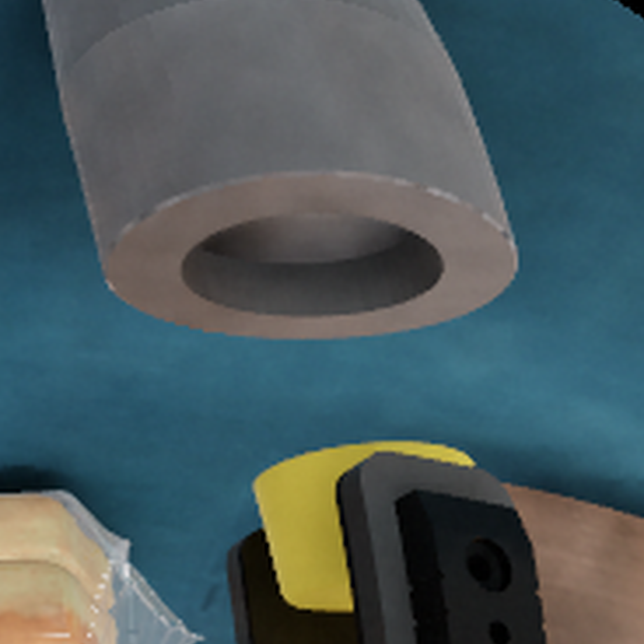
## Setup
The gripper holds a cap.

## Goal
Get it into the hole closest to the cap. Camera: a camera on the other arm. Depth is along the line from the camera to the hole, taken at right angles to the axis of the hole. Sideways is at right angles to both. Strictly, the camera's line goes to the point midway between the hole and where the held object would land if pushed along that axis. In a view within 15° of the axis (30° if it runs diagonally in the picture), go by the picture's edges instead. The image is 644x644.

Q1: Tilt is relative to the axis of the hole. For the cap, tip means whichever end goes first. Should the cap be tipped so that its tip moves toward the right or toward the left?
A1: Its tip should move toward the right.
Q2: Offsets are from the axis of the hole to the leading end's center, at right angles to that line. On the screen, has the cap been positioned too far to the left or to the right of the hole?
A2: It has been positioned too far to the right.
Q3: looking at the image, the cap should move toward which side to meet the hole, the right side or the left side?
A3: the left side
